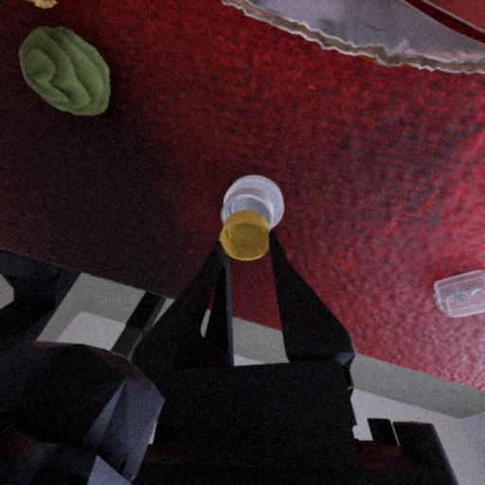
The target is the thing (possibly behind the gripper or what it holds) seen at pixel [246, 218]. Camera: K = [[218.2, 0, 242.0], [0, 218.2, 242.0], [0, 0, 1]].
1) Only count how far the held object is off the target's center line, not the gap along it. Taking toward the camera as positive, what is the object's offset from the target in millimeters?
-4.8 mm

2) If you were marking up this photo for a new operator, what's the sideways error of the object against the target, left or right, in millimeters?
Right, 1.3 mm

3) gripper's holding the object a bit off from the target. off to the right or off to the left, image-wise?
to the right

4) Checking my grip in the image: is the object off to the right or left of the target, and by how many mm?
Right, 1.3 mm

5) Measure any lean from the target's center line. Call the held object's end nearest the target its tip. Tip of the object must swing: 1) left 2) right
2

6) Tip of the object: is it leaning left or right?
Left.

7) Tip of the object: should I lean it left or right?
Right.
